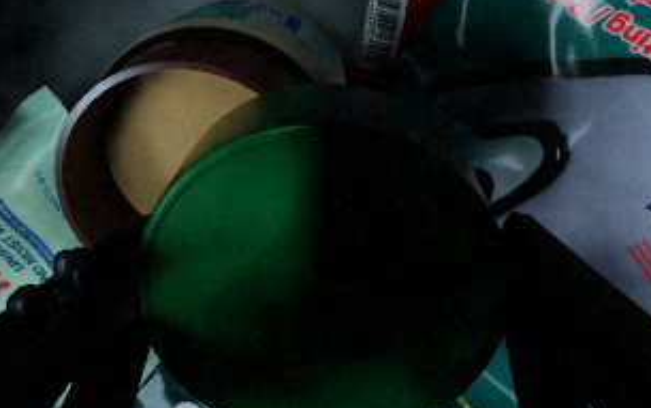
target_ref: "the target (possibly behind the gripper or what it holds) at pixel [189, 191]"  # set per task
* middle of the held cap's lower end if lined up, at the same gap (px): x=184, y=199
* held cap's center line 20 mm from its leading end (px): x=321, y=298
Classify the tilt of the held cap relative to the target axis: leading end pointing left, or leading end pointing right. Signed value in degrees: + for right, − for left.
0
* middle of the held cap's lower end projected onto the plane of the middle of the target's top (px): x=326, y=224
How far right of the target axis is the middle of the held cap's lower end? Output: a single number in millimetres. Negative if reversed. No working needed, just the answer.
30.8
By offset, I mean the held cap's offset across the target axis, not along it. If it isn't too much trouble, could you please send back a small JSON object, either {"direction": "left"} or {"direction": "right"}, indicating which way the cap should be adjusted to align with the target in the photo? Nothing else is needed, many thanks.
{"direction": "left"}
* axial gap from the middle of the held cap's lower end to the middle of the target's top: 3.2 mm
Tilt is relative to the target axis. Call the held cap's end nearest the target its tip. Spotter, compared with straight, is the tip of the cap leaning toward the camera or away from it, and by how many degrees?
Away from the camera, 2°
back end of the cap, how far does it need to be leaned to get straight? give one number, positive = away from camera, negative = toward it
+2°
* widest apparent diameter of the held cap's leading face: 314 px
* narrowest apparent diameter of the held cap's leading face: 276 px
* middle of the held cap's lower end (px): x=326, y=233
